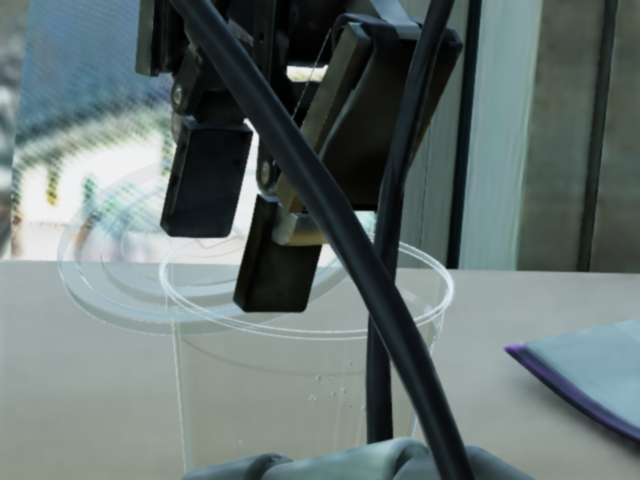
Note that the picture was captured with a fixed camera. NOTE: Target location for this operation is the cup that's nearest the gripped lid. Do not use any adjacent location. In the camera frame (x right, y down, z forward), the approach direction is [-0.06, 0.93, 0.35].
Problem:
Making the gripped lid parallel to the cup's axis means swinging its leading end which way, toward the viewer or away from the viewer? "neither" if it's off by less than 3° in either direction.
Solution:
toward
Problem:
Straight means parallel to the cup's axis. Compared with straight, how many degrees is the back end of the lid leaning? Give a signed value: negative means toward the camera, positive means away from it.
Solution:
-12°
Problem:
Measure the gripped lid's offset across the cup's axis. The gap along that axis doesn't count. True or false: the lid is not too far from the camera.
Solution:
True
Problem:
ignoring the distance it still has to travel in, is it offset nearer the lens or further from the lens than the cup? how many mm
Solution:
nearer the lens, 22.7 mm
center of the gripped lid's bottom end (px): (217, 243)
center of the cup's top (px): (306, 275)
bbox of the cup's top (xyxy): [157, 222, 453, 333]
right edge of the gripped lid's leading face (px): (374, 225)
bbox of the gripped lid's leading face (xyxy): [61, 158, 374, 336]
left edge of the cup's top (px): (157, 266)
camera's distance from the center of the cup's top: 82.4 cm
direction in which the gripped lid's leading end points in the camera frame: [0.14, 0.83, 0.54]
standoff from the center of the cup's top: 18.0 mm
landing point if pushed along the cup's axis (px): (214, 296)
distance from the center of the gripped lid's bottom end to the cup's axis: 36.7 mm
